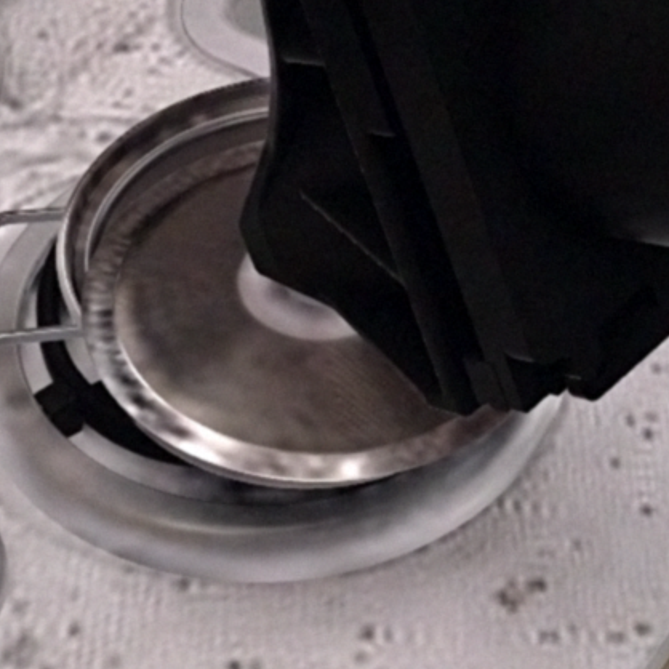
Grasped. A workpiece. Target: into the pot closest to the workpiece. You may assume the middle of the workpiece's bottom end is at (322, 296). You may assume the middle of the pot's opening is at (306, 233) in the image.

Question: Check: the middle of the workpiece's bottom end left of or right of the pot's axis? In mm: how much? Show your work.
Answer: Bottom at (322, 296), pot at (306, 233)
Gap along the axis ≈ 2.4 mm
Pushed straight in, it lands at (322, 304)
Its miss has a component of 14.2 px right
Scale that way ≈ 5.0 px/mm
Offset = 14.2 / 5.0 = 2.8 mm
Answer: right, 2.8 mm
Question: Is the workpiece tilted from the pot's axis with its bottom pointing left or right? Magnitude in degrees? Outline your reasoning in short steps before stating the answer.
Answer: Bottom at (322, 296)
10 mm back along its center line: (322, 259)
If it were straight, that would be at (321, 259)
The difference has a component of 0.5 px right
At about 5.2 px/mm, that's 0.5 / 5.2 = 0.1 mm
Its back end leans asin(0.1 / 10) = 1° that way, so its bottom points left
Answer: left, 1°
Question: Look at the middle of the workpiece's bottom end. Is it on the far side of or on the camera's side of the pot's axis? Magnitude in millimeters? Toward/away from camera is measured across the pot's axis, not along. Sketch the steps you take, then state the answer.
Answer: Bottom at (322, 296), pot at (306, 233)
Gap along the axis ≈ 2.4 mm
Pushed straight in, it lands at (322, 304)
Its miss has a component of 71.9 px towards the camera
Scale that way ≈ 3.51 px/mm
Offset = 71.9 / 3.51 = 20.5 mm
Answer: camera's side, 20.5 mm
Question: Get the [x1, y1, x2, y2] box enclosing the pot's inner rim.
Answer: [68, 78, 547, 413]
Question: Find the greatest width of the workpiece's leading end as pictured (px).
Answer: 484 px
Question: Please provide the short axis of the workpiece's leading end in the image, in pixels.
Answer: 345 px
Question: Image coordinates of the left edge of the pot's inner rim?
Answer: (66, 241)
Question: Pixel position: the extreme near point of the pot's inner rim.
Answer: (311, 413)
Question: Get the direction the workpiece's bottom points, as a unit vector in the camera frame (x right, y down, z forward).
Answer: [0.02, 0.68, 0.73]
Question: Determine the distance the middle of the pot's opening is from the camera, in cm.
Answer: 43.1 cm
